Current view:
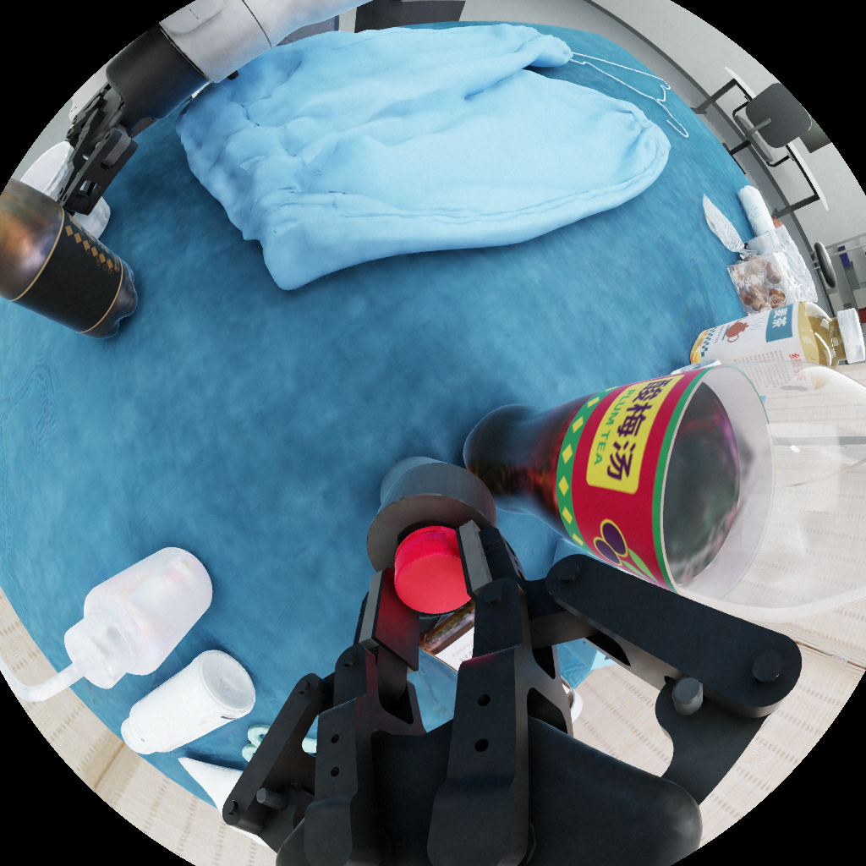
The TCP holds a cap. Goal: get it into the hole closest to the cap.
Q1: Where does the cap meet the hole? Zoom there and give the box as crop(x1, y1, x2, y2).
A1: crop(360, 490, 520, 650)
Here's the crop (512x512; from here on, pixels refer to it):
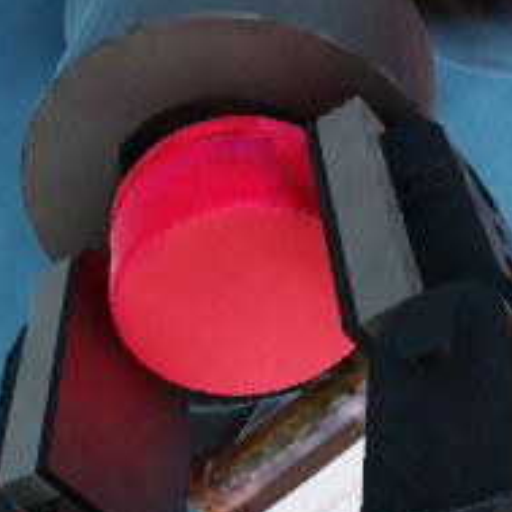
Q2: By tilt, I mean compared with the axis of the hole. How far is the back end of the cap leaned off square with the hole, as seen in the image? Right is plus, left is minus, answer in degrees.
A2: 9°
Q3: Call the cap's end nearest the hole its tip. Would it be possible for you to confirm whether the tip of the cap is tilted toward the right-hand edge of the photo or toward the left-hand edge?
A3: It is tilted toward the left-hand edge.
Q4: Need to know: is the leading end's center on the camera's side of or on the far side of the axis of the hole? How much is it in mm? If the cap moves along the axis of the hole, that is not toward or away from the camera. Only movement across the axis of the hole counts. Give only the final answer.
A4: 0.3 mm to the camera's side
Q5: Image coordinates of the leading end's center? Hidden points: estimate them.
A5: [240, 221]
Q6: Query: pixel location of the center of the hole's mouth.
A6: [230, 206]
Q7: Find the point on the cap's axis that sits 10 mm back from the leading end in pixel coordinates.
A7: [245, 272]
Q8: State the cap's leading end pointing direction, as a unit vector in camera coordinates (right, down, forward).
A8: [-0.05, -0.27, 0.96]
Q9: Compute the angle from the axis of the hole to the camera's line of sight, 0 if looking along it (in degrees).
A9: 36
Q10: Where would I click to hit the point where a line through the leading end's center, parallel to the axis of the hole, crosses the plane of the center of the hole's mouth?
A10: [242, 206]
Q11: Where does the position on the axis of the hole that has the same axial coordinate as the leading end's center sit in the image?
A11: [227, 221]
